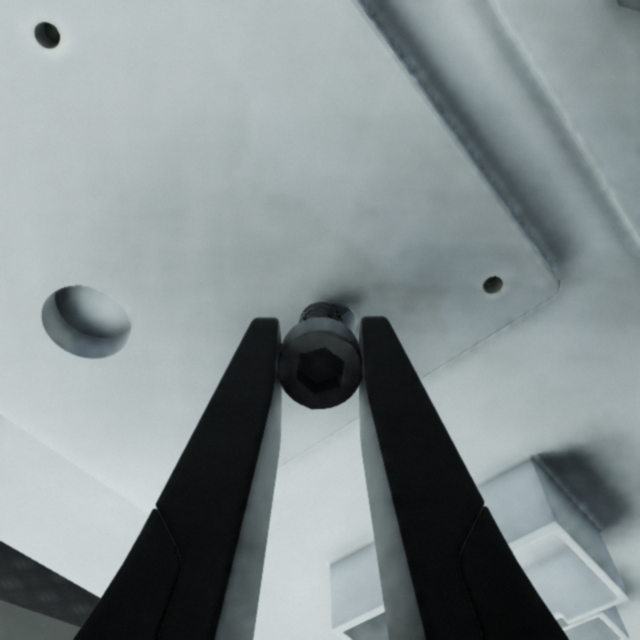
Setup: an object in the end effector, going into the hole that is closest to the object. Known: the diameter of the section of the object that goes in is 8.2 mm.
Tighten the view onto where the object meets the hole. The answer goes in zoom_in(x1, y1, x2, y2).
zoom_in(190, 300, 410, 520)
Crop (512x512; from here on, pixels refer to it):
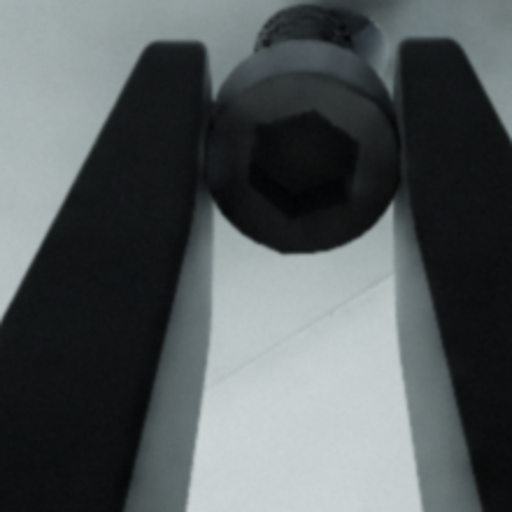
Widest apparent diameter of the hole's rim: 103 px
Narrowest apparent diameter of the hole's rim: 86 px
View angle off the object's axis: 15°

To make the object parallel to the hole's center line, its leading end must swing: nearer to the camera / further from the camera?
Nearer

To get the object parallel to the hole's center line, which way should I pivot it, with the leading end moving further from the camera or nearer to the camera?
Nearer

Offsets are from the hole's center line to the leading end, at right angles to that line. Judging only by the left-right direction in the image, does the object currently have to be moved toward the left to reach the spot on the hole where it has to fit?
No

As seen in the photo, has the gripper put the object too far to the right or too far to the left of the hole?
It has put it too far to the left.
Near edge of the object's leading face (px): (302, 2)
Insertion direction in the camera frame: [-0.01, -0.54, 0.84]
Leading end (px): (304, 50)

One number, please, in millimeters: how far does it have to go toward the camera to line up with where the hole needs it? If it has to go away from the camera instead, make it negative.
-2.5 mm
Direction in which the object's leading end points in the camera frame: [0.00, -0.26, 0.97]
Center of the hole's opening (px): (335, 54)
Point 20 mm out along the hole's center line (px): (344, 201)
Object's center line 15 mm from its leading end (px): (303, 104)
